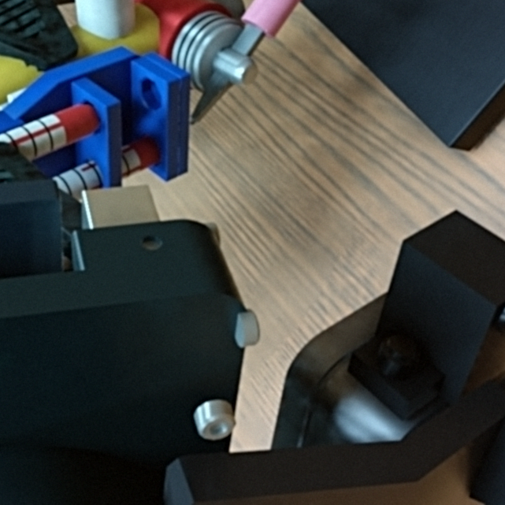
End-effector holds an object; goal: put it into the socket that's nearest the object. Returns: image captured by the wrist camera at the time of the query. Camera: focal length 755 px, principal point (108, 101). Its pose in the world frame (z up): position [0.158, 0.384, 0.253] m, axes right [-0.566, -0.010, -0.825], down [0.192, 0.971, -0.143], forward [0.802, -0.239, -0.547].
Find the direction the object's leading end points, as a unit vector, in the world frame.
[-0.09, -0.44, -0.89]
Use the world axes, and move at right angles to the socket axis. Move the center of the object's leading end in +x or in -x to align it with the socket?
+x
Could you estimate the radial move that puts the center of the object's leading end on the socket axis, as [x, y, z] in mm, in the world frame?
[3.0, 0.1, -0.5]
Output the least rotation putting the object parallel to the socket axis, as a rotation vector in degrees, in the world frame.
[0, 3, -1]
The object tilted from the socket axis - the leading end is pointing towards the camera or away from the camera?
away
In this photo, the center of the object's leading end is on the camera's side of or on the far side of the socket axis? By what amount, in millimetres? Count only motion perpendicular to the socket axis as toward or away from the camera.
camera's side, 3 mm
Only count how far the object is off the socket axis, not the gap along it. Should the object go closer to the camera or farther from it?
Farther
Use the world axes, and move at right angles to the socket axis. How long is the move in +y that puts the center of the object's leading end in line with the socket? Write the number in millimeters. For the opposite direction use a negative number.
0
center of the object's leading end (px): (92, 116)
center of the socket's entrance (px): (90, 117)
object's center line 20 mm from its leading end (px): (31, 141)
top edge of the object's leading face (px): (87, 103)
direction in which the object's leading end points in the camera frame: [0.79, -0.32, 0.52]
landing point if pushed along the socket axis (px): (94, 115)
